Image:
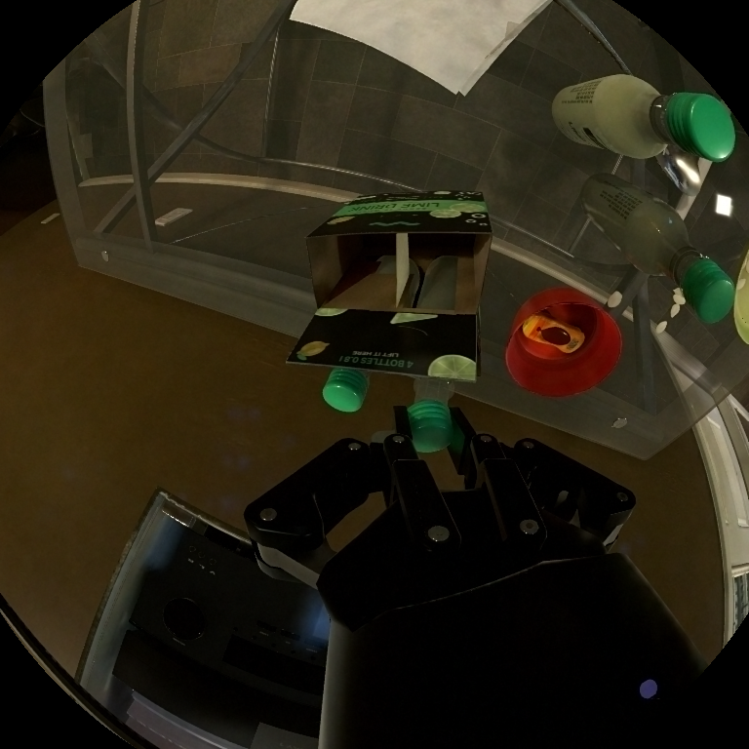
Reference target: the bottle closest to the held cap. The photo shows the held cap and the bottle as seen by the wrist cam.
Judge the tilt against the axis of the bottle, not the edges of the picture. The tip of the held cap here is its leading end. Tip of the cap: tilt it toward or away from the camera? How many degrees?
Toward, 4°
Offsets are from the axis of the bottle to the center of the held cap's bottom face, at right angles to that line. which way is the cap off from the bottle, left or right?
left
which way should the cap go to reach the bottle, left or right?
right
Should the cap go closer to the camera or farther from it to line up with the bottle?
Farther
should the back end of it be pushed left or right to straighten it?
left
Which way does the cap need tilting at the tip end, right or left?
Right
